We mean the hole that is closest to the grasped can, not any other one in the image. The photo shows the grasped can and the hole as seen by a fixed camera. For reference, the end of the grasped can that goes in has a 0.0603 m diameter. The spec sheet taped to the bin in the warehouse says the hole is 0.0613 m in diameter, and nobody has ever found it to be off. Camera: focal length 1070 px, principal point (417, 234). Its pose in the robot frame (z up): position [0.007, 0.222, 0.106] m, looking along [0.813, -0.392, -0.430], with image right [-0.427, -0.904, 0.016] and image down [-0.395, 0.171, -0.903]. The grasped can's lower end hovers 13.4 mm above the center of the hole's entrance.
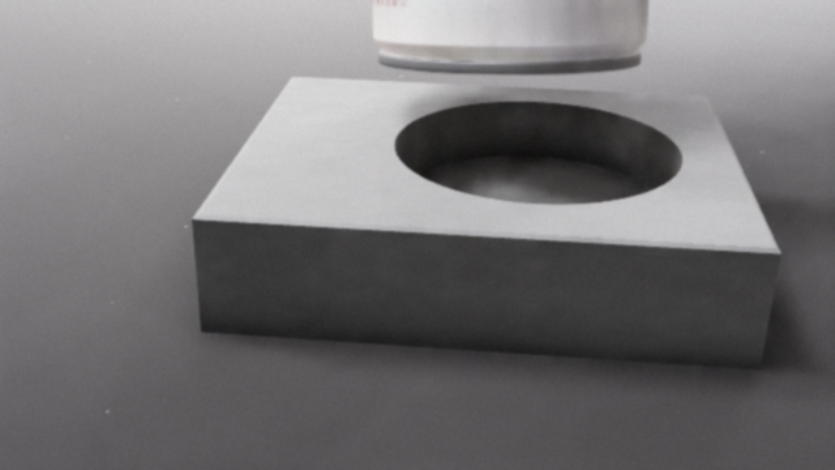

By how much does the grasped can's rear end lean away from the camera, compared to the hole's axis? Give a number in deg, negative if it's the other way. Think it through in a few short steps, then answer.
If it were straight, the grasped can would be seen about 74° from end-on
It's seen about 85° from end-on
Its rear end leans 85 - 74 = 11° away from the camera, so its bottom points toward the camera
So: +11
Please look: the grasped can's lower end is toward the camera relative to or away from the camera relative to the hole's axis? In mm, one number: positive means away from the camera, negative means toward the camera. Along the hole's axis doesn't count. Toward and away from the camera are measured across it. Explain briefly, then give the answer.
Bottom at (508, 63), hole at (537, 146)
Gap along the axis ≈ 13.4 mm
Pushed straight in, it lands at (505, 120)
Its miss has a component of 24.8 px away from the camera
Scale that way ≈ 1.54 px/mm
Offset = 24.8 / 1.54 = 16.1 mm
So: +16.1
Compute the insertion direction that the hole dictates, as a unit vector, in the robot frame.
[0.00, 0.00, -1.00]
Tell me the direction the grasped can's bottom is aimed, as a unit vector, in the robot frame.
[-0.19, 0.07, -0.98]
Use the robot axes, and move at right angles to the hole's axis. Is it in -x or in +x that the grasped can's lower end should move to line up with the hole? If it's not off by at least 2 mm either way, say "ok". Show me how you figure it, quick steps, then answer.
Move right ≈ 7.4 mm, along [-0.52, -0.85, 0.00]
Move away from the camera ≈ -16.1 mm, along [0.85, -0.52, 0.00]
x: 7.4 × -0.52 + -16.1 × 0.85 = -17.5 mm
So: -x
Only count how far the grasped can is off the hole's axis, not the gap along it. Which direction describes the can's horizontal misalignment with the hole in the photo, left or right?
Left
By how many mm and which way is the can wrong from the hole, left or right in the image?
7.4 mm left
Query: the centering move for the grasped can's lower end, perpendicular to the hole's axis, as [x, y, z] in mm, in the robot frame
[-17.6, 2.1, 0.0]
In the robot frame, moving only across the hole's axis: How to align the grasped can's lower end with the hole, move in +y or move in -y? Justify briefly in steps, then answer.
Move right ≈ 7.4 mm, along [-0.52, -0.85, 0.00]
Move away from the camera ≈ -16.1 mm, along [0.85, -0.52, 0.00]
y: 7.4 × -0.85 + -16.1 × -0.52 = 2.1 mm
So: +y
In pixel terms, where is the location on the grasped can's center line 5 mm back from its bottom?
(508, 40)
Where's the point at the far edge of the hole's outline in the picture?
(537, 101)
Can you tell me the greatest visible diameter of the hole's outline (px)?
287 px
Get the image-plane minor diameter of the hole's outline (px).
102 px
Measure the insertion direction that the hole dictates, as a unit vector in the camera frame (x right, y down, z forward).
[-0.02, 0.90, 0.43]
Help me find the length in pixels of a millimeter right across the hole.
4.7
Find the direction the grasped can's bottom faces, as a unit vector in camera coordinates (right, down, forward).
[0.00, 0.97, 0.24]
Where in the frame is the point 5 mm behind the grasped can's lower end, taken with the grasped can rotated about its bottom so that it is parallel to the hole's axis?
(509, 41)
